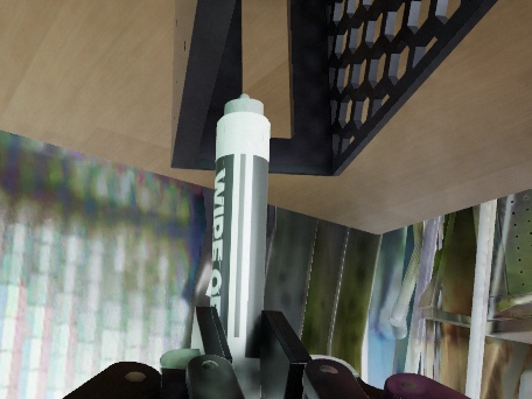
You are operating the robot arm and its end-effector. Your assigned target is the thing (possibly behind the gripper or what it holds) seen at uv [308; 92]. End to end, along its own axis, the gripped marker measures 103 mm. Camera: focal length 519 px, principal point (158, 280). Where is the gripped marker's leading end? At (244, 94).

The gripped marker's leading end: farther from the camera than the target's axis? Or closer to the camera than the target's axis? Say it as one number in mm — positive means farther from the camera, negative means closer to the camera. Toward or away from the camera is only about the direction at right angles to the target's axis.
-6
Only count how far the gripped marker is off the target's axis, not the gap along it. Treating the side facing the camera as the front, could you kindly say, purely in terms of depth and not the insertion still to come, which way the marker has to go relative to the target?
Toward the back
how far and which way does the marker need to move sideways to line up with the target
21 mm right
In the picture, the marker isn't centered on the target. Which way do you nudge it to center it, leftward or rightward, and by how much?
Rightward, 21 mm
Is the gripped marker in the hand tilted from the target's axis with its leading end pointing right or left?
right
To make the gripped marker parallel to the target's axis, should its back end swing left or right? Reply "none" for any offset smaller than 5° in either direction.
none
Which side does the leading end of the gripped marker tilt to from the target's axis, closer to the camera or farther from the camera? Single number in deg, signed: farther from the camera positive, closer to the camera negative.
-8.6
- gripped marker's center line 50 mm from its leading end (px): (239, 239)
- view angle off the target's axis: 57.5°
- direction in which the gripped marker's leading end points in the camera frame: [0.05, -1.00, 0.08]
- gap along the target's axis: 2 mm
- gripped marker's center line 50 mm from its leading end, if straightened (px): (245, 233)
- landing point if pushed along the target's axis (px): (244, 88)
